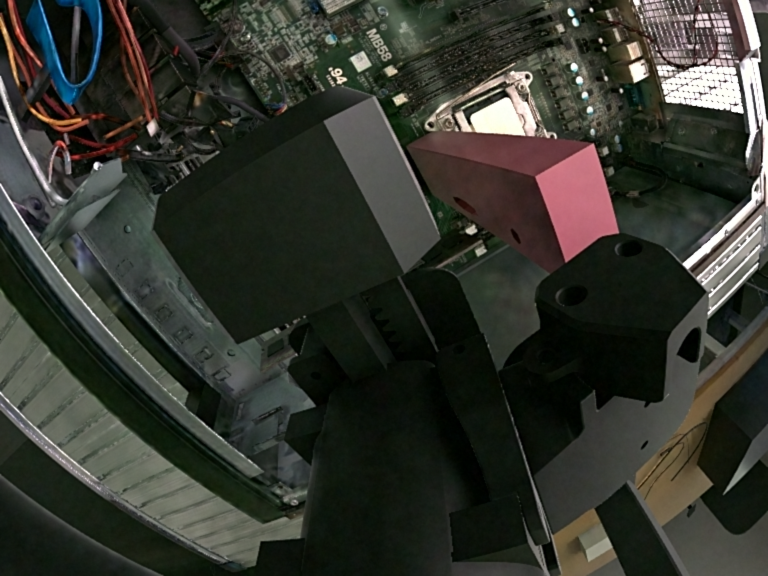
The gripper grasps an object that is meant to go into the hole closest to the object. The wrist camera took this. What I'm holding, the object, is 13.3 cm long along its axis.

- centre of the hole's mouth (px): (464, 205)

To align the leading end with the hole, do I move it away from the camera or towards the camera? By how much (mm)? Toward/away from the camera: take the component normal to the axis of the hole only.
Hard to tell from this view: somewhere between 2.0 mm towards and 9.0 mm away. A closer look or another angle would help.

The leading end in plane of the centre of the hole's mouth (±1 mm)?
no
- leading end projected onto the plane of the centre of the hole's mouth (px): (479, 227)
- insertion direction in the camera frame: [0.86, -0.51, -0.08]
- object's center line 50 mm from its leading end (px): (391, 279)
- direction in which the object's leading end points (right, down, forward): [0.86, -0.51, 0.06]
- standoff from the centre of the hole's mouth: 7.3 mm
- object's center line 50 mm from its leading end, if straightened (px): (391, 280)

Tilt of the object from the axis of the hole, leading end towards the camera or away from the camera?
away
